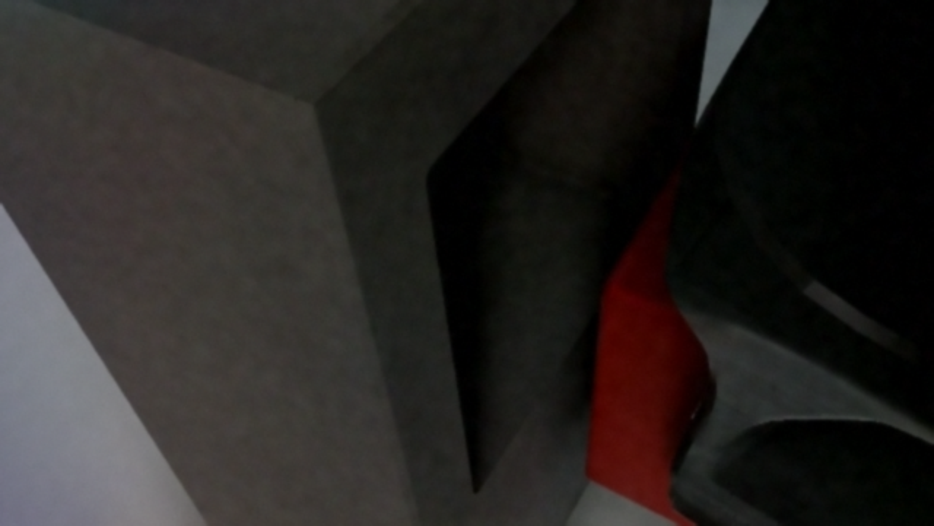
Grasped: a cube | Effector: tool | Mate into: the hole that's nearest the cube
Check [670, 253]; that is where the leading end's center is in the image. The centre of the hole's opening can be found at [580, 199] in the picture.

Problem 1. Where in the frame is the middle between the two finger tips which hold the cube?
[818, 330]
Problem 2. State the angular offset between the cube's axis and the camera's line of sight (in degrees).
81°
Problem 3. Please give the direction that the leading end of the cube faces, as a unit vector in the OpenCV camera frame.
[-0.86, -0.38, 0.34]
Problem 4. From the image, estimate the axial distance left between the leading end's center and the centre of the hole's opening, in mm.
5.3 mm
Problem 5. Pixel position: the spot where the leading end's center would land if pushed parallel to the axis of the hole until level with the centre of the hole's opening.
[634, 239]
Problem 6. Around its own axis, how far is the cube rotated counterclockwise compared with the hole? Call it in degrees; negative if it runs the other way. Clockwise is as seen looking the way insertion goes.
4
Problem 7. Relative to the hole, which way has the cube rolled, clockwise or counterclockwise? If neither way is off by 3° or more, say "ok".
counterclockwise
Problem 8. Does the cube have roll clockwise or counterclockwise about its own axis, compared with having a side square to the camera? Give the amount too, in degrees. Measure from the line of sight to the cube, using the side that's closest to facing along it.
clockwise, 36°
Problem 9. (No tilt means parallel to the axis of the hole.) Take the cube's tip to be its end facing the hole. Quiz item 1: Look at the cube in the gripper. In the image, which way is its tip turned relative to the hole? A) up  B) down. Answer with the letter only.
A
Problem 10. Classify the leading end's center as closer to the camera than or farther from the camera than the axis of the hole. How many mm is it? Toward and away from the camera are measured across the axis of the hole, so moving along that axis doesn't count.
farther, 28.3 mm
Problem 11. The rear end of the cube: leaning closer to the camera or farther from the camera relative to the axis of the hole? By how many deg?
farther, 3°
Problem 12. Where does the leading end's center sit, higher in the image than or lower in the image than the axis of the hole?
lower
